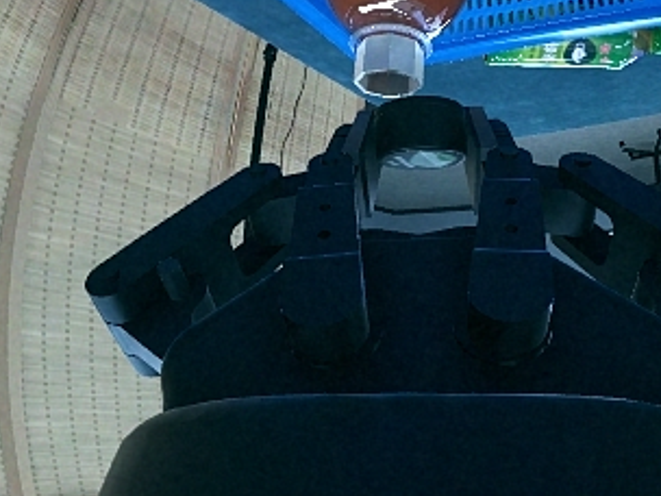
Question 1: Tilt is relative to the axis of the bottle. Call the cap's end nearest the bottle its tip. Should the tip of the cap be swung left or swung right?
It should be swung right.

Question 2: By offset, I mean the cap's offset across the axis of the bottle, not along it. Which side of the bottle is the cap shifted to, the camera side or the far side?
The camera side, 6.7 mm.

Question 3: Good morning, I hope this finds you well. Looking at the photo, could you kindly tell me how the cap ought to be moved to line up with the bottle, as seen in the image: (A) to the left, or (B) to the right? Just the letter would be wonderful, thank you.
A
